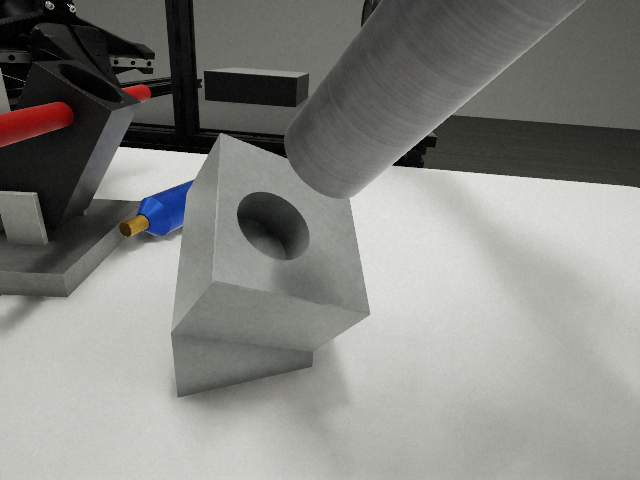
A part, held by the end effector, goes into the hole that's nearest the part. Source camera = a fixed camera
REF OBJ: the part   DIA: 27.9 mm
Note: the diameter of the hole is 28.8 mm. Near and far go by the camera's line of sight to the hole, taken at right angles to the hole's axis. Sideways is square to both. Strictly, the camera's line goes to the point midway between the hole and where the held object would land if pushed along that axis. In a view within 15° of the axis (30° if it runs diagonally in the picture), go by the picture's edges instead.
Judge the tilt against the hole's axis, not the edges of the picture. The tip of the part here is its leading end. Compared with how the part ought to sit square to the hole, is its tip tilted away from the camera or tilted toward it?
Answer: Away from the camera

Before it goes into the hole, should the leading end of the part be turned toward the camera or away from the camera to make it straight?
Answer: toward

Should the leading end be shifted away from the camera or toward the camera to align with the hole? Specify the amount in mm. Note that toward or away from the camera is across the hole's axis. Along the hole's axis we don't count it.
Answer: away, 2.1 mm

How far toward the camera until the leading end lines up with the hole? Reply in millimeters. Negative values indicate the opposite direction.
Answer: -2.1
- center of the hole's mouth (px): [275, 224]
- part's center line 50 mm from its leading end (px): [453, 22]
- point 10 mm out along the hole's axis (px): [288, 208]
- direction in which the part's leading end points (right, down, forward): [-0.51, 0.41, 0.76]
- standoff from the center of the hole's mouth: 35.3 mm
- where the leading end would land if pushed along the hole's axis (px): [269, 225]
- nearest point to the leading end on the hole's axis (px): [330, 160]
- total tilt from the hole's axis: 8.9 degrees
